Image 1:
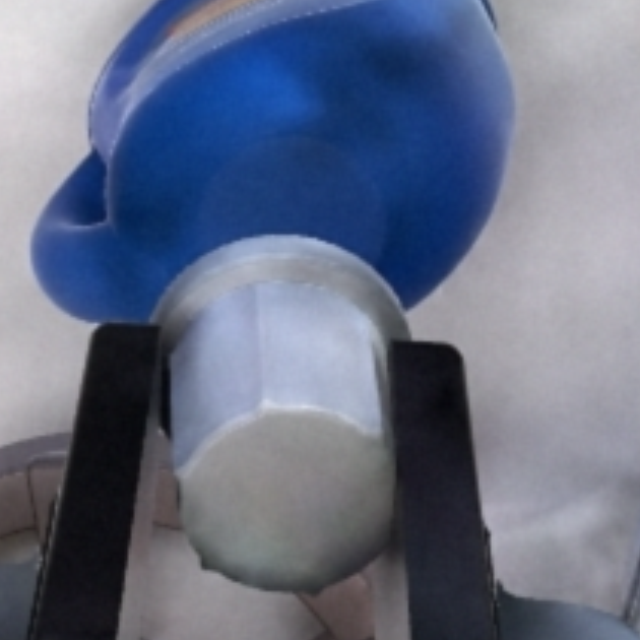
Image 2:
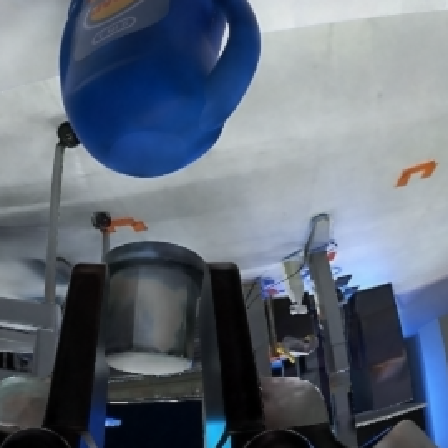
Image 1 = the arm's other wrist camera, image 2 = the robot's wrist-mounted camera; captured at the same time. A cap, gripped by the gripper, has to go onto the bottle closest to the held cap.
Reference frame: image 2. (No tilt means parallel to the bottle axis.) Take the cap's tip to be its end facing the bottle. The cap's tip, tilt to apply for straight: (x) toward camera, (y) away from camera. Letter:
x

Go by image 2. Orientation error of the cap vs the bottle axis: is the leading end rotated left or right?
Right

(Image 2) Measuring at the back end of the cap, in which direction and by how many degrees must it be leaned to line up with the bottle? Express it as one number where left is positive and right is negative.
-5.1°
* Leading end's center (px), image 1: [277, 350]
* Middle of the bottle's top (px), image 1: [288, 226]
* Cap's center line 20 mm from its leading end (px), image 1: [288, 476]
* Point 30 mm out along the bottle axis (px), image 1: [281, 314]
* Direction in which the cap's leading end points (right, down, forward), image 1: [-0.02, -0.36, 0.93]
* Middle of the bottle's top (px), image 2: [149, 155]
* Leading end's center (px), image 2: [153, 269]
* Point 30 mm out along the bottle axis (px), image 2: [152, 251]
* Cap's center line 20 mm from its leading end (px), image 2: [148, 347]
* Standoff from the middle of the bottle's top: 35.5 mm
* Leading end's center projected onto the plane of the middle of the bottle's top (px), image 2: [149, 152]
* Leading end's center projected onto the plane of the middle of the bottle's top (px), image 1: [287, 239]
